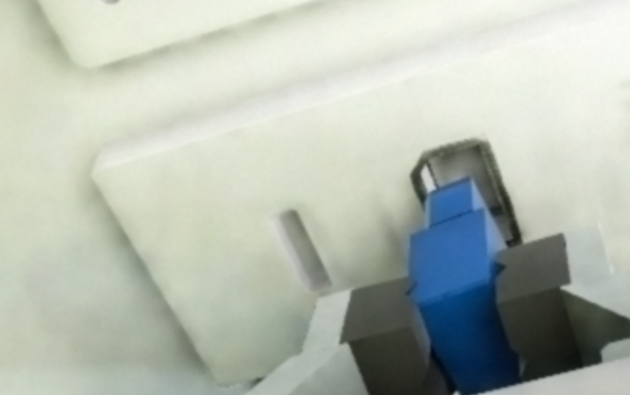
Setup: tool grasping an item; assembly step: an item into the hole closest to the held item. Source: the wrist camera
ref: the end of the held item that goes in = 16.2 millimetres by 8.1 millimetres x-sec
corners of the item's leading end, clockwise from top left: (420, 194), (470, 175), (512, 256), (464, 274)
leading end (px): (467, 226)
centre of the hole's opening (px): (465, 202)
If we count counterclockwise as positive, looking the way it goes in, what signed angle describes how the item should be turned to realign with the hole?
-6°
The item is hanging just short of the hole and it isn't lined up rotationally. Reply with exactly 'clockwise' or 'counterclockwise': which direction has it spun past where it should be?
counterclockwise
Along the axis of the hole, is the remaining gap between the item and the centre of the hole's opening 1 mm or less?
no
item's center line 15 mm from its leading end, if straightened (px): (471, 288)
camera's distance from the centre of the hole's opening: 17.7 cm
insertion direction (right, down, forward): [-0.06, -0.54, 0.84]
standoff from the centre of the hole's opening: 13 mm
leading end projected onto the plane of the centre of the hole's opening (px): (463, 178)
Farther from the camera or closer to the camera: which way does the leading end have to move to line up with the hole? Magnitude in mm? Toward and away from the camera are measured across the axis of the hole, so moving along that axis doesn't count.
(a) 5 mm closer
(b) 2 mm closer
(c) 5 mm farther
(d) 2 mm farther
c
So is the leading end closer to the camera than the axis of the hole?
yes
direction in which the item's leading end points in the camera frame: [-0.05, -0.53, 0.85]
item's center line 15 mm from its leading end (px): (470, 287)
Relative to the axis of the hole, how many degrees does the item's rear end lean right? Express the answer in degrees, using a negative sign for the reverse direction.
-1
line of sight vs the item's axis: 35°
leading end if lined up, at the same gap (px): (469, 251)
